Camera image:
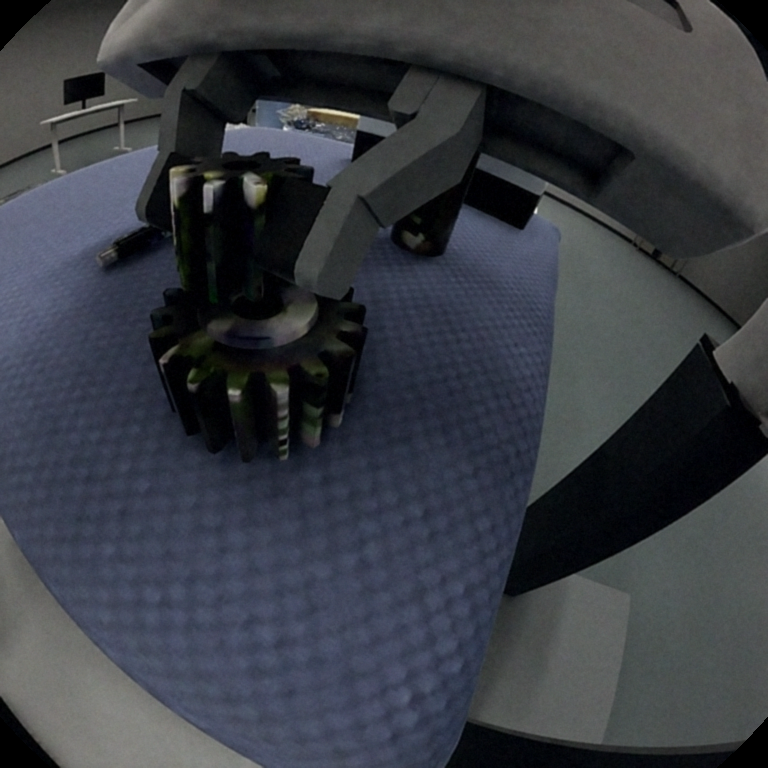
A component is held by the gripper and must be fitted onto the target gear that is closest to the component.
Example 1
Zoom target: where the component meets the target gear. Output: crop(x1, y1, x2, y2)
crop(100, 130, 350, 380)
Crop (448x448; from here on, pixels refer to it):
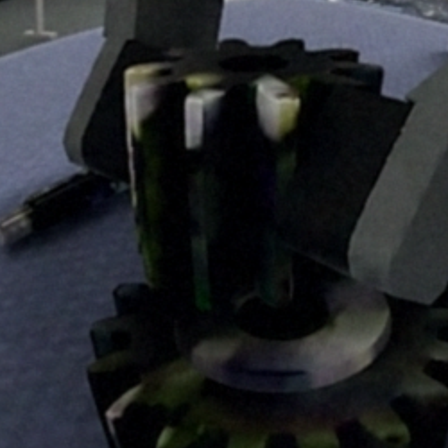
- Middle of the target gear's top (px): (282,304)
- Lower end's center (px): (249,246)
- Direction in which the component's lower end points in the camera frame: [-0.23, 0.65, 0.72]
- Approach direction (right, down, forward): [-0.22, 0.66, 0.72]
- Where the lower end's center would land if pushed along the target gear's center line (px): (249,262)
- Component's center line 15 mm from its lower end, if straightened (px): (250,140)
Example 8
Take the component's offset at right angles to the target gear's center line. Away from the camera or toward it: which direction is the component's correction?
Toward the camera.
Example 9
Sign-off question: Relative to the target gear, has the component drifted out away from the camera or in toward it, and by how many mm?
Out away from the camera, 10 mm
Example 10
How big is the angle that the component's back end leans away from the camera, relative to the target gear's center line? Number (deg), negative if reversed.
-1
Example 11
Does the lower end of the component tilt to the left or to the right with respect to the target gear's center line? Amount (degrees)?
0 degrees
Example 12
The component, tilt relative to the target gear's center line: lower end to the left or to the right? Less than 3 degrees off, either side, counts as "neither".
neither
